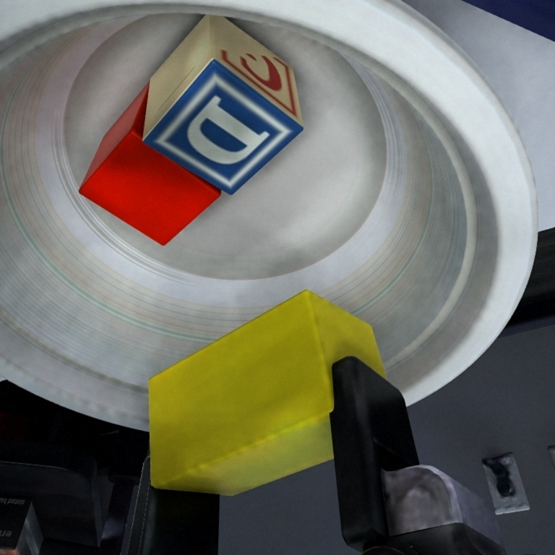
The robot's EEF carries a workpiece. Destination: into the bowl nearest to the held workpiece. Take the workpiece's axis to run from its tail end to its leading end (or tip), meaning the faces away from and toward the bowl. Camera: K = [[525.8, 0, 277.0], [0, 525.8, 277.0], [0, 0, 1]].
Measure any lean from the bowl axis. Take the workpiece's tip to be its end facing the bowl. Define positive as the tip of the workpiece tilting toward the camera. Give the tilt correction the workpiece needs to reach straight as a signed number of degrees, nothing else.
-8

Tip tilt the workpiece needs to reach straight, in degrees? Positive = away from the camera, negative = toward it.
+8°

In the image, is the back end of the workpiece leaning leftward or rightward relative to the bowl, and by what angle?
Rightward, 11°

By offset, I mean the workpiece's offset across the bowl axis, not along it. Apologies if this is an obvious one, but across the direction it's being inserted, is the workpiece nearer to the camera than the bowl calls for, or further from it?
further

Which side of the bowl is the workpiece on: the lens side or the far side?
the far side

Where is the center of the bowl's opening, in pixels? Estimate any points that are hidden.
[207, 296]

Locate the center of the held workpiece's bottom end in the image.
[257, 351]

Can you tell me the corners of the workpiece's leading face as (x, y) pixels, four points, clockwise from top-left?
[146, 378], [306, 286], [371, 324], [221, 398]

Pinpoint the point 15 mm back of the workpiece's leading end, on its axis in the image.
[265, 405]

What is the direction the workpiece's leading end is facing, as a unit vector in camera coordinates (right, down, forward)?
[-0.16, -0.82, 0.55]

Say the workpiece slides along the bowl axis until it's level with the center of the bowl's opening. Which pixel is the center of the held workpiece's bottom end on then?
[258, 333]

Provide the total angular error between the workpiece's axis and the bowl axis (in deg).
14
